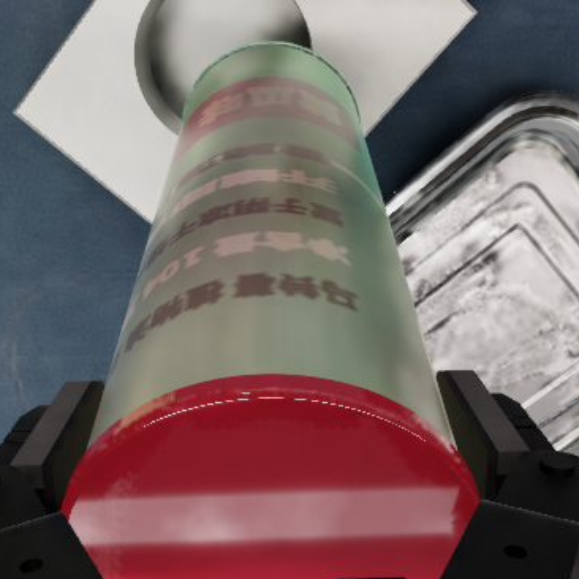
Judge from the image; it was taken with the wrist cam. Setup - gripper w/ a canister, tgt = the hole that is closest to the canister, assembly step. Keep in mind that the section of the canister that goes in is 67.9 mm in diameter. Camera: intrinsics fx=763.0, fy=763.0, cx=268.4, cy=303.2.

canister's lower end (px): (270, 132)
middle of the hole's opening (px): (223, 59)
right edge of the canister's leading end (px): (360, 132)
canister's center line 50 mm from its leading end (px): (271, 185)
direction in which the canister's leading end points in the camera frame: [0.00, -0.53, 0.85]
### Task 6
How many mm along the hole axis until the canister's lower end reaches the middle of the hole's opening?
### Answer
Can't tell exactly when looking along the axis: about 0 to 21 mm. A side view would settle it.
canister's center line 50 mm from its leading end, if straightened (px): (267, 154)
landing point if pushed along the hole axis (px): (271, 128)
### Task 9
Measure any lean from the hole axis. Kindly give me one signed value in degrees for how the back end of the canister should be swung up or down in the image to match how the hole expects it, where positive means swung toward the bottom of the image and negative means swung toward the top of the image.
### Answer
-12°
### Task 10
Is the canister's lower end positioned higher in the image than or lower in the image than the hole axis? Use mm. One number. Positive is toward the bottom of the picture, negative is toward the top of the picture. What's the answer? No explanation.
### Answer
25.8
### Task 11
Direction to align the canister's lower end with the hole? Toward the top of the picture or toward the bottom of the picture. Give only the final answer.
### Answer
up
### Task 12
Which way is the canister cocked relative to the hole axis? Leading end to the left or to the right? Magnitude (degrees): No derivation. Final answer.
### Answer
left, 1°
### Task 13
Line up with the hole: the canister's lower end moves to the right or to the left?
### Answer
left
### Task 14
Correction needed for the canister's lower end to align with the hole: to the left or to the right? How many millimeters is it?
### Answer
left, 18.6 mm
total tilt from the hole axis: 12°
